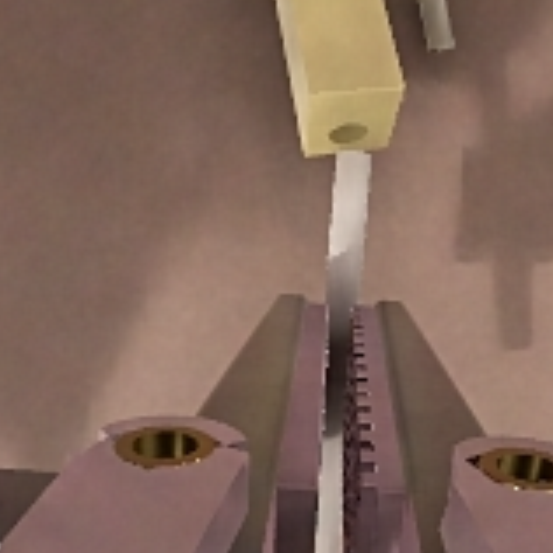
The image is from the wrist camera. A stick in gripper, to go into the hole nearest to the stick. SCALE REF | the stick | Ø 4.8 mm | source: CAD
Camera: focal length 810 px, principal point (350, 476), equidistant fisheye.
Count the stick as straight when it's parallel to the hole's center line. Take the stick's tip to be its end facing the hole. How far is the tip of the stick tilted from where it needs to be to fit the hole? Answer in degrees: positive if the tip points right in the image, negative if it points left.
+15°
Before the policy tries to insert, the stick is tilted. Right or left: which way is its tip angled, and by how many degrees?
Right, 15 degrees
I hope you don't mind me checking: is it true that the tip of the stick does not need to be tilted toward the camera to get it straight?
Yes
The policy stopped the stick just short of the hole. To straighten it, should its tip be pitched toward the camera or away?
Its tip should be pitched away from the camera.
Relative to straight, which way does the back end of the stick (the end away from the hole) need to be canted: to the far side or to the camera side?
Camera side
